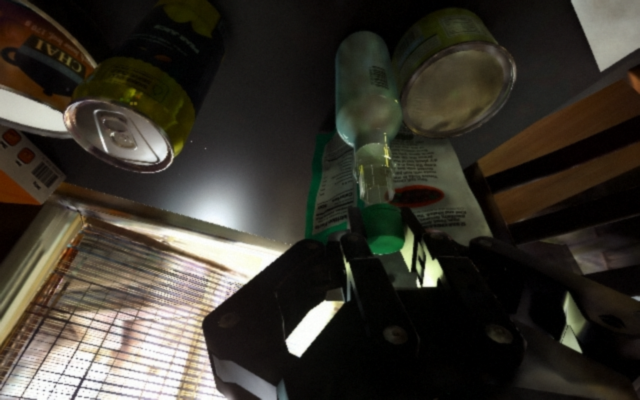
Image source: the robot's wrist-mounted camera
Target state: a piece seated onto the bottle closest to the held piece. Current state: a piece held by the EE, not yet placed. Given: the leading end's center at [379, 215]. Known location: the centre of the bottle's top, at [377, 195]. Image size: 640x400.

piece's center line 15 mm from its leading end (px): [382, 237]
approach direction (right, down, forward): [0.03, -0.81, 0.59]
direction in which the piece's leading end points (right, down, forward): [0.02, -0.81, 0.59]
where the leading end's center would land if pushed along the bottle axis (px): [378, 202]
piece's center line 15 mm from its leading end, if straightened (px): [382, 237]

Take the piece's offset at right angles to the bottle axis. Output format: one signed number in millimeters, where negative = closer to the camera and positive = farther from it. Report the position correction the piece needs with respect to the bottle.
-7

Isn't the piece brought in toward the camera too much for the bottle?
No
